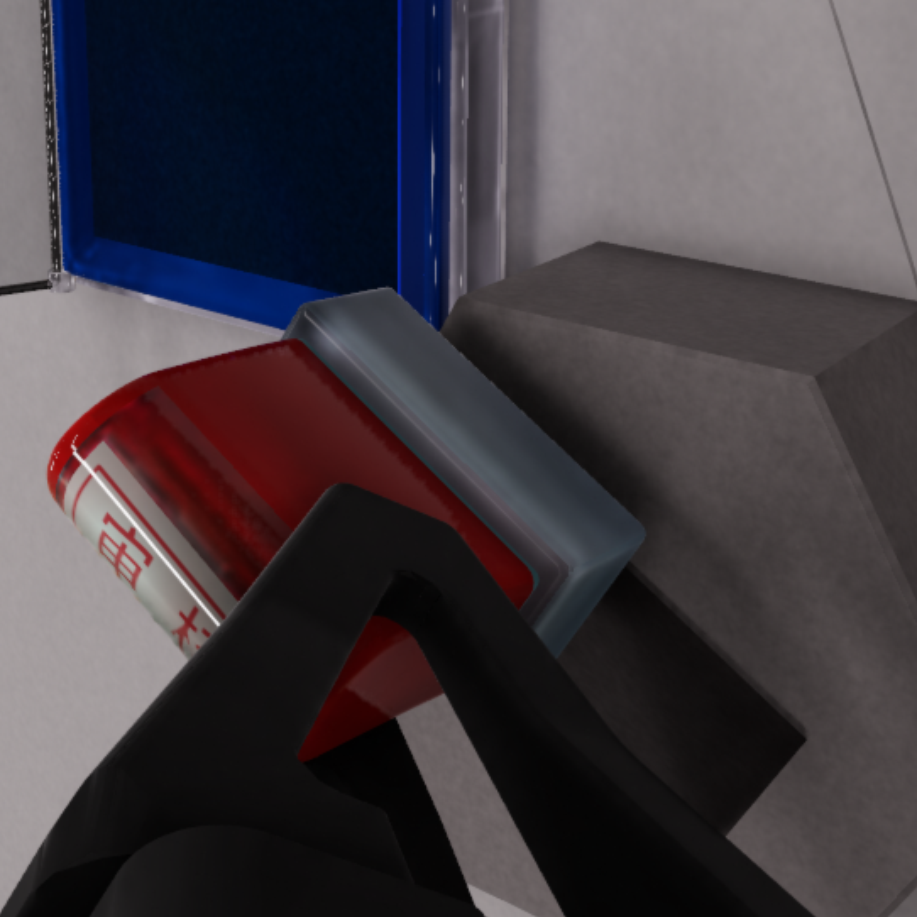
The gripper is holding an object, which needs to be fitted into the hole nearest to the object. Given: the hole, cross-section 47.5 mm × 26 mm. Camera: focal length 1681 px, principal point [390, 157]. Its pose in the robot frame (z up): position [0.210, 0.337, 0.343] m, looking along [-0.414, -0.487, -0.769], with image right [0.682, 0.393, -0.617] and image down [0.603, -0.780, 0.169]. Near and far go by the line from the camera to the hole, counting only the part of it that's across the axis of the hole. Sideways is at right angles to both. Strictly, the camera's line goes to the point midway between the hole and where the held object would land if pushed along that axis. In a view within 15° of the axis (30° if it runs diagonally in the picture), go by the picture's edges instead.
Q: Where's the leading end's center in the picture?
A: [465, 472]

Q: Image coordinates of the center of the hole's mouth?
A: [611, 656]

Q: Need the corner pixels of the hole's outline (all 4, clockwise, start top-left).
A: [521, 458], [812, 733], [704, 862], [438, 590]

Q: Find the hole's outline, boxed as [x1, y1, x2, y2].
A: [438, 458, 812, 862]

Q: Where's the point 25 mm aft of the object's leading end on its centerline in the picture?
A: [343, 517]

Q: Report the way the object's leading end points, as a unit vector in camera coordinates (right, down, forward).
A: [0.58, -0.05, 0.82]

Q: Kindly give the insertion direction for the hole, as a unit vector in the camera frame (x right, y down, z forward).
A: [0.62, -0.17, 0.77]

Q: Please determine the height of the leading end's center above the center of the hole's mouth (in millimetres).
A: 12

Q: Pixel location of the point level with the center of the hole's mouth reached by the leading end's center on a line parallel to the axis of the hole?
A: [519, 442]

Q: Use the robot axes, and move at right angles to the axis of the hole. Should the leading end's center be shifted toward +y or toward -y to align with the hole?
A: -y

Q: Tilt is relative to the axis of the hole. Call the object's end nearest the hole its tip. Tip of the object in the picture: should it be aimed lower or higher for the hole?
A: higher

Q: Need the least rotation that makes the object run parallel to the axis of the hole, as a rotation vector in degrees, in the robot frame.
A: [8, 1, 0]

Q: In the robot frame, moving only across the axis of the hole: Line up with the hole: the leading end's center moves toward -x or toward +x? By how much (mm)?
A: 25 mm +x

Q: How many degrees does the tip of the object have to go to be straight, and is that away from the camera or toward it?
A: 7°, toward the camera

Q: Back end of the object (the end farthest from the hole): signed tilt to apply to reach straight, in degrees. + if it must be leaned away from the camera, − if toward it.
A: 7°

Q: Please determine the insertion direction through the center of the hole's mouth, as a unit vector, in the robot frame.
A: [0.00, 0.00, -1.00]

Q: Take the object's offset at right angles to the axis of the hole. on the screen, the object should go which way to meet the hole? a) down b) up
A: a

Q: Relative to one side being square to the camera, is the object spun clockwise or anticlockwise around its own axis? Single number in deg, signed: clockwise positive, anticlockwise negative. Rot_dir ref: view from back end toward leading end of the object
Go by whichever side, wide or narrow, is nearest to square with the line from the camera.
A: -30
